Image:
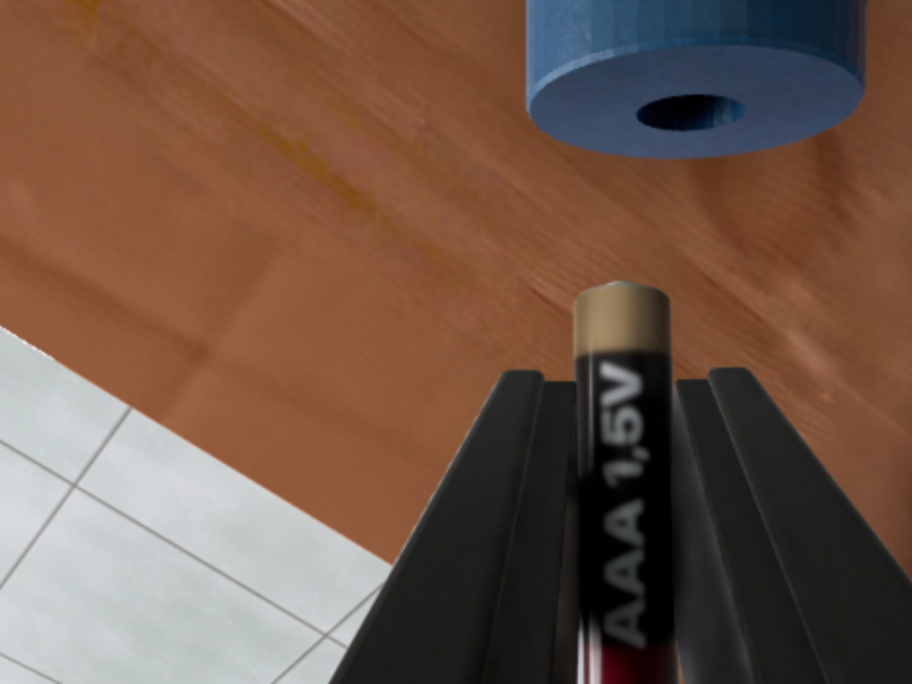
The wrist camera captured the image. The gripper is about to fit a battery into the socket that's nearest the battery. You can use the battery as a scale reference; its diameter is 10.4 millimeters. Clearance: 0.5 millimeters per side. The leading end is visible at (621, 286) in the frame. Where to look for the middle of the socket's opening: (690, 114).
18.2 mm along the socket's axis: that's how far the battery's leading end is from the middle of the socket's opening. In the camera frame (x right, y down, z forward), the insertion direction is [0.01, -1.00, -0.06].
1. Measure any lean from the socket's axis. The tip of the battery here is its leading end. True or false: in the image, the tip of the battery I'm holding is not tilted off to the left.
False
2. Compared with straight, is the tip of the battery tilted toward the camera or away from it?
The tip is tilted 13° away from the camera.
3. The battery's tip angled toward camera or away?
away
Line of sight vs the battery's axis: 71°
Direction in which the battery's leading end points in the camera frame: [0.00, -0.99, 0.17]
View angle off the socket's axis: 72°
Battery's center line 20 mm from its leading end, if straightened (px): (619, 472)
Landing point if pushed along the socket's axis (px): (623, 113)
